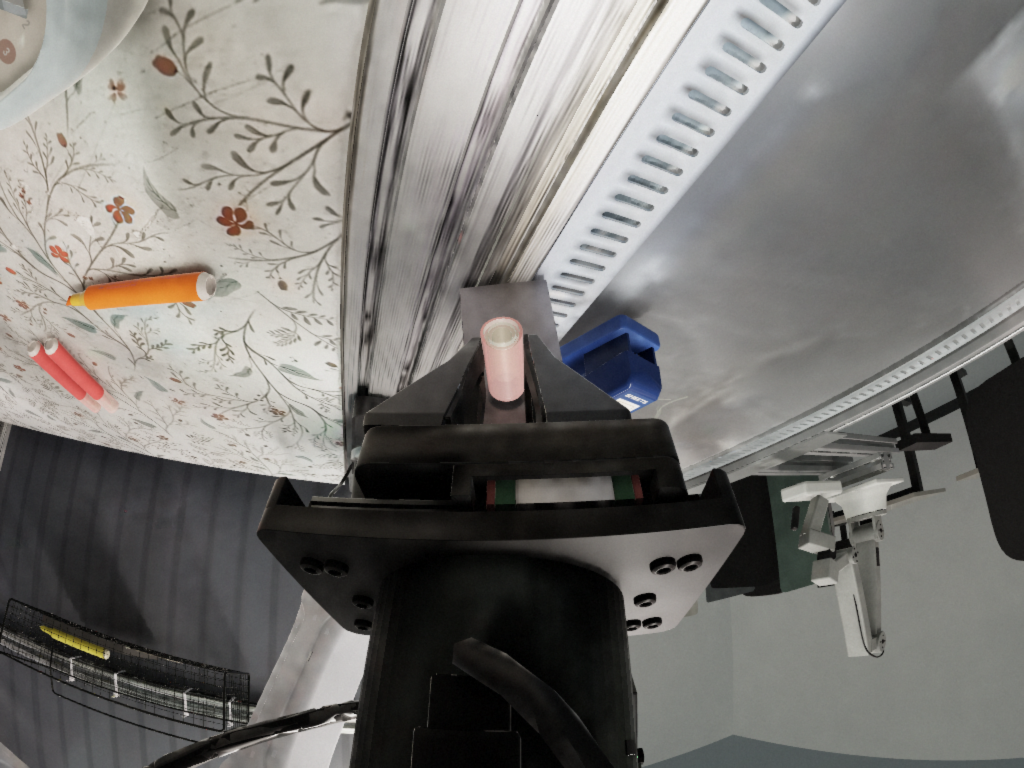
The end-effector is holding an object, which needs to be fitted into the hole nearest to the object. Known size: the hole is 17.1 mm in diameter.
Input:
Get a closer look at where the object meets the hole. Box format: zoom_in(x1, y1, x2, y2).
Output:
zoom_in(440, 290, 570, 420)
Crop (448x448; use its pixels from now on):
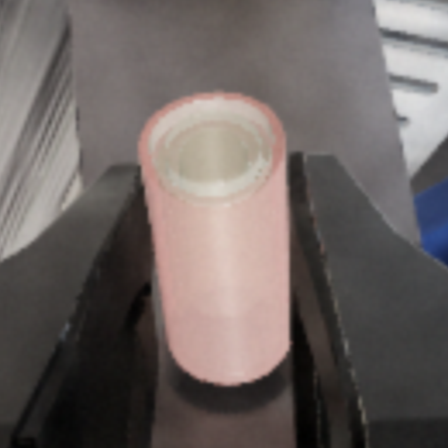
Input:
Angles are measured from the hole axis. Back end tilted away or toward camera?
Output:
away
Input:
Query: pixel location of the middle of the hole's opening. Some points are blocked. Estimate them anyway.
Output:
(229, 349)
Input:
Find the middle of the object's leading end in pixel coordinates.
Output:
(229, 330)
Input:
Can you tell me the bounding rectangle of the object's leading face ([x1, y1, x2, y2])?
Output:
[166, 277, 293, 385]
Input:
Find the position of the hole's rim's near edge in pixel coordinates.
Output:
(233, 414)
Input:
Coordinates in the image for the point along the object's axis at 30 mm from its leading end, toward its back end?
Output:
(215, 175)
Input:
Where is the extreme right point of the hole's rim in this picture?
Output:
(299, 345)
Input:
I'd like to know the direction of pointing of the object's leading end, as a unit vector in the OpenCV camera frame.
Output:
[0.04, 0.53, 0.85]
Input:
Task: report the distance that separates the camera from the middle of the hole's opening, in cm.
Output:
19.1 cm
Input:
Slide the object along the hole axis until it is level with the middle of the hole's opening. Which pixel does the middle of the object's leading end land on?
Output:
(230, 347)
